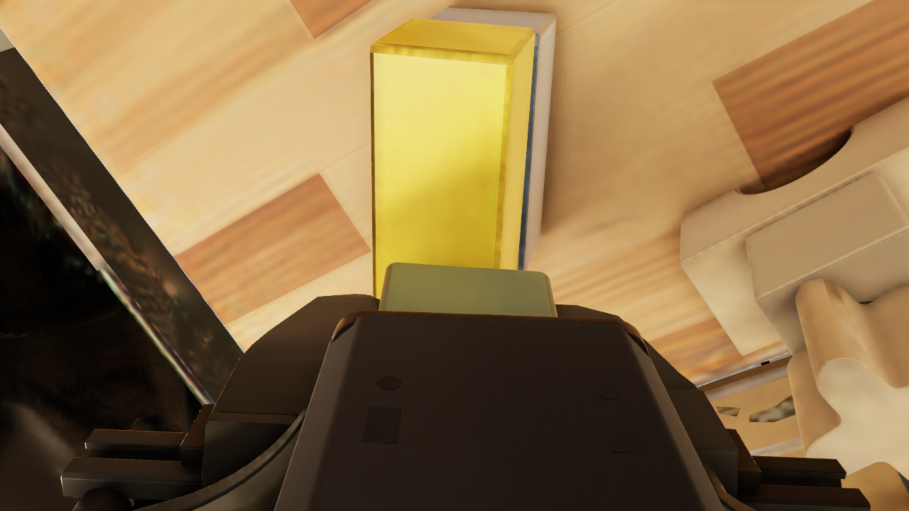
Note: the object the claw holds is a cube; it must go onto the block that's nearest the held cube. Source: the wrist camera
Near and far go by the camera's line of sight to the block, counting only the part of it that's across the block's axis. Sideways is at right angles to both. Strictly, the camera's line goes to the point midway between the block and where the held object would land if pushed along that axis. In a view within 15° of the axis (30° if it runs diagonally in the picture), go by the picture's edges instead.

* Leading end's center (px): (462, 331)
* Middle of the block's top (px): (435, 198)
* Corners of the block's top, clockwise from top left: (366, 43), (513, 56), (495, 333), (371, 313)
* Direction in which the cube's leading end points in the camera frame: [0.01, -0.46, 0.89]
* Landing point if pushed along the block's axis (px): (486, 280)

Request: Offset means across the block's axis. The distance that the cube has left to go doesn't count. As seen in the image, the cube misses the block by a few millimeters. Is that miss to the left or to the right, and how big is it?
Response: To the right, 17.9 mm

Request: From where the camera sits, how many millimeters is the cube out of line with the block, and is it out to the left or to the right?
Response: 17.9 mm, to the right

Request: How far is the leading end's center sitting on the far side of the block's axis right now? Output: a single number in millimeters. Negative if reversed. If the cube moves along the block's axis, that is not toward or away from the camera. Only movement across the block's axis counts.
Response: 10.7

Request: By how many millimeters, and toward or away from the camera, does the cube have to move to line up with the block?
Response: 10.7 mm toward the camera.

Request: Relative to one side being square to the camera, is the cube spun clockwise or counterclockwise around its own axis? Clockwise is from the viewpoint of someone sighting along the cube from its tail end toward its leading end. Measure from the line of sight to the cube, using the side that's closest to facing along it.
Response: Clockwise

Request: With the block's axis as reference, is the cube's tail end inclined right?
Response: Yes

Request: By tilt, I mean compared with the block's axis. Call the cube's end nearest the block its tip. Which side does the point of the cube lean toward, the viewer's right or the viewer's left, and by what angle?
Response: The viewer's left, 13°

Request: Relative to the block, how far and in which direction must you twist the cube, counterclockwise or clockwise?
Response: Twist it 2° counterclockwise.

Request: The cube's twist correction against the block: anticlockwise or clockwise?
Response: The twist correction is anticlockwise.
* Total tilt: 14 deg
